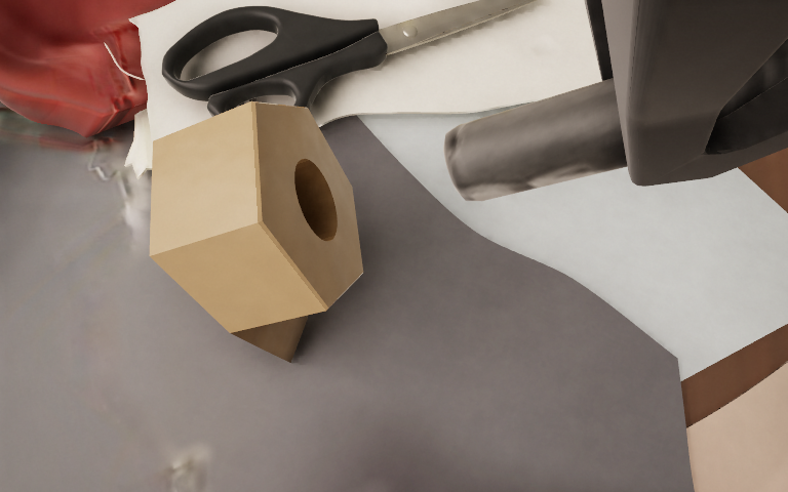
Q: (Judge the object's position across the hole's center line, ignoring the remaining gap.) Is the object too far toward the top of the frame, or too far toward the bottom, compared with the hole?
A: Too far toward the bottom
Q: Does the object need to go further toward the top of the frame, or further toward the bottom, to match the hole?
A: Further toward the top
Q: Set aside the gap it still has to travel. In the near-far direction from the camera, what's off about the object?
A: It's too far from the camera.
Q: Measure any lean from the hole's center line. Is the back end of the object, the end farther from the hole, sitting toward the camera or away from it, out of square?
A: Toward the camera
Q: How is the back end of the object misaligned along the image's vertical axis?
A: Tilted down
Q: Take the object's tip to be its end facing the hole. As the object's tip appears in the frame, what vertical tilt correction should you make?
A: Tip tilted down
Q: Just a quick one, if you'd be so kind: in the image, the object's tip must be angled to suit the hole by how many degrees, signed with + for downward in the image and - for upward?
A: +2°
